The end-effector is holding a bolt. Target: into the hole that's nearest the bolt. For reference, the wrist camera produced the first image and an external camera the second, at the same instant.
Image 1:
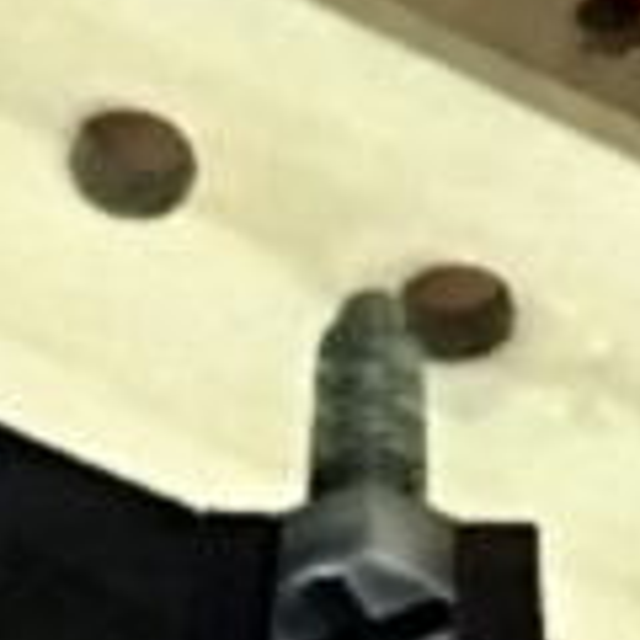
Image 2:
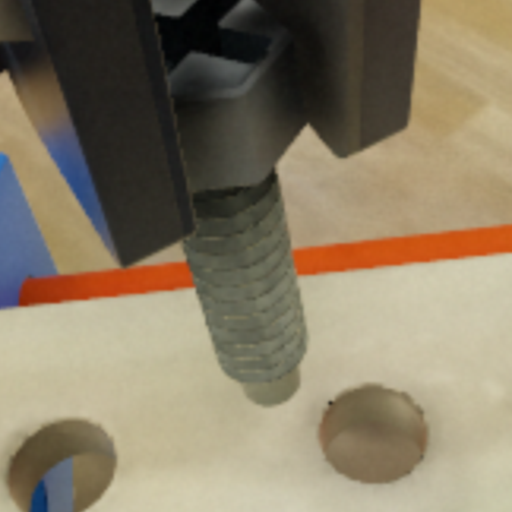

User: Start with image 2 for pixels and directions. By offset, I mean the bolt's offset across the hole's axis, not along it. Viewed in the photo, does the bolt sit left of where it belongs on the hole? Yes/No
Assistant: Yes

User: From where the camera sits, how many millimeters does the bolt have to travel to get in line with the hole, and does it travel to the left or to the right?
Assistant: 12 mm, to the right

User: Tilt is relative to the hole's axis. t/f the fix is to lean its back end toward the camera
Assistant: true

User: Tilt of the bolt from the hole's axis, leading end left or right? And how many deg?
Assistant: right, 3°

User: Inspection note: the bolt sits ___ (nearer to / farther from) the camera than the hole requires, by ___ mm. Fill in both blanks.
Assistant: Farther from, 2 mm

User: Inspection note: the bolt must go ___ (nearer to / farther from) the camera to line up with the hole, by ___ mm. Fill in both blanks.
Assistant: Nearer to, 2 mm

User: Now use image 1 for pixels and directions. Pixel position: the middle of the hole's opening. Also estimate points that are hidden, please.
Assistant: (454, 314)

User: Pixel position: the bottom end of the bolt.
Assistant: (371, 315)

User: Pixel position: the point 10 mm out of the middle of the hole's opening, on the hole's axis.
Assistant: (457, 368)

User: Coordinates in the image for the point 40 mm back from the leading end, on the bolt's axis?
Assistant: (365, 556)

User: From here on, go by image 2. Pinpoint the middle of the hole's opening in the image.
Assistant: (372, 431)

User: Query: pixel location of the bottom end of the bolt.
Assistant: (271, 383)

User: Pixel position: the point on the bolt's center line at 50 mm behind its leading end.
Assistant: (188, 46)

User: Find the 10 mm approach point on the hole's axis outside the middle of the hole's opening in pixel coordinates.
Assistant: (372, 392)

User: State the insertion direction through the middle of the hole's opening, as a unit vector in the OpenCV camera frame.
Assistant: [0.05, 0.66, 0.75]

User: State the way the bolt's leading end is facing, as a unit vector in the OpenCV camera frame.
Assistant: [0.10, 0.70, 0.71]

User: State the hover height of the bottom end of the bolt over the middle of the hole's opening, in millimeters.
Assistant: 11 mm

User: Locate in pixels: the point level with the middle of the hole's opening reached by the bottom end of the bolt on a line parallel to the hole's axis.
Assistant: (279, 425)

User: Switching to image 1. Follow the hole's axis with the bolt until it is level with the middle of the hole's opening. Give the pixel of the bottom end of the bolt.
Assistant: (371, 257)
